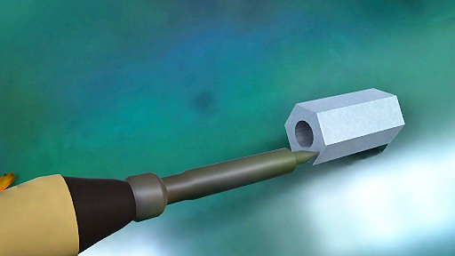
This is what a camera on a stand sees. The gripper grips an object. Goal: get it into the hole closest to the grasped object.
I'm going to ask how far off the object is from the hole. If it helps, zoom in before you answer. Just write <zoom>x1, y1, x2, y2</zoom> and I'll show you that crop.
<zoom>250, 60, 400, 210</zoom>
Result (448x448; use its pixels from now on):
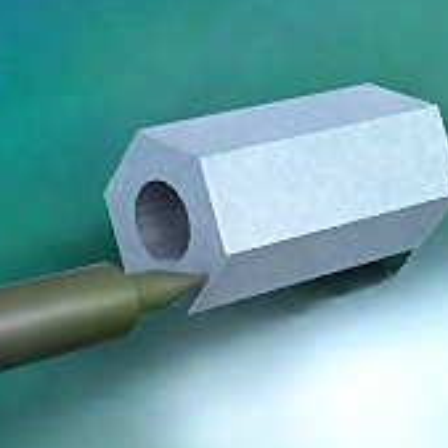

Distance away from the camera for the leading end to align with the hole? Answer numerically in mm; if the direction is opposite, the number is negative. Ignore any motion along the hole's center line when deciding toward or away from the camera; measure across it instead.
5.0

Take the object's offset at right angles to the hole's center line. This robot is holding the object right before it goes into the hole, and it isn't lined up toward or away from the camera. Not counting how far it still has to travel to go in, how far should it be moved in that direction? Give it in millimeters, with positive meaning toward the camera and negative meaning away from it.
-5.0 mm
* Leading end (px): (196, 279)
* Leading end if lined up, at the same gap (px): (151, 224)
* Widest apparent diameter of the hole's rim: 85 px
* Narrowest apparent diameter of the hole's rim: 53 px
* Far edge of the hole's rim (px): (136, 229)
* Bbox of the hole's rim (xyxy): [134, 180, 190, 263]
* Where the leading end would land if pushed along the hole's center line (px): (206, 276)

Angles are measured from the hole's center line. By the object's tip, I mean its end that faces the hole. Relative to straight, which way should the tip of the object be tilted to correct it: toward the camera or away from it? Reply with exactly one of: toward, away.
toward

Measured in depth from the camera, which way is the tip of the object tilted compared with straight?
Away from the camera
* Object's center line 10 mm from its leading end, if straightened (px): (122, 299)

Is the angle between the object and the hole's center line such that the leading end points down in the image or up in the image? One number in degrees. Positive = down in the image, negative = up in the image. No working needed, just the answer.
1.1

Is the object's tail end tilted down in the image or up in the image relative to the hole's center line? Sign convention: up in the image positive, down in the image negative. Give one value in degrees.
1.1
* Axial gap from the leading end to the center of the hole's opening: 1.4 mm
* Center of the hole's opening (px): (161, 222)
